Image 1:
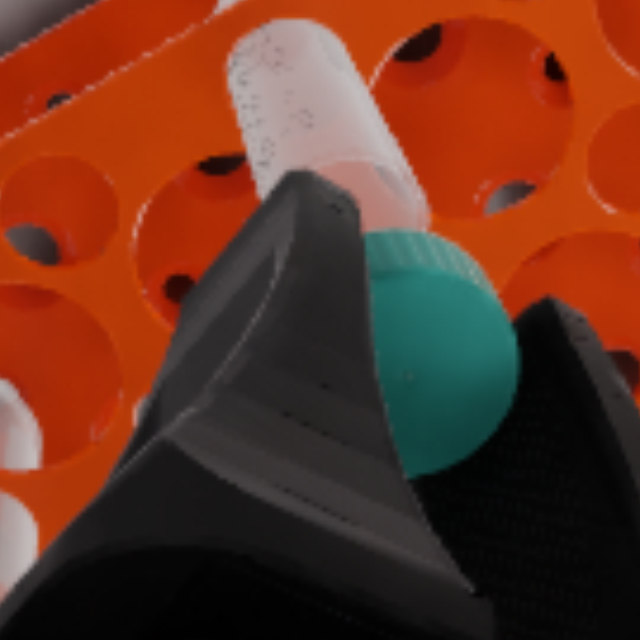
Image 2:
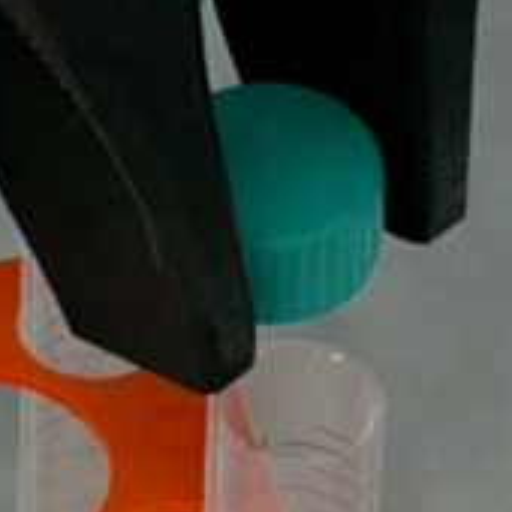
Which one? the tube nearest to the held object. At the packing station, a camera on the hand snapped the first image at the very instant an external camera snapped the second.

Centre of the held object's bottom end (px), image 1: (388, 333)
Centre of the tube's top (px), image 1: (350, 225)
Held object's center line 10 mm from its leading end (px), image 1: (407, 375)
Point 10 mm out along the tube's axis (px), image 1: (363, 259)
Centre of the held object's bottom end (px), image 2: (264, 242)
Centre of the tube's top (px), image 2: (296, 403)
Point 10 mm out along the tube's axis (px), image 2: (300, 327)
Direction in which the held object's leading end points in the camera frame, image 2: [-0.03, 0.66, 0.76]
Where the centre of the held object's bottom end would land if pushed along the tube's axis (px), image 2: (257, 402)
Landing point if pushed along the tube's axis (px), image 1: (359, 257)

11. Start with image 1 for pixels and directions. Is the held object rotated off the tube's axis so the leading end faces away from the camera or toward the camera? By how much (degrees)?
0°

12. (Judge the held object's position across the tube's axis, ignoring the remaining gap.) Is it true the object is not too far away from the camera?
No

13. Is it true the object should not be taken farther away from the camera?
Yes
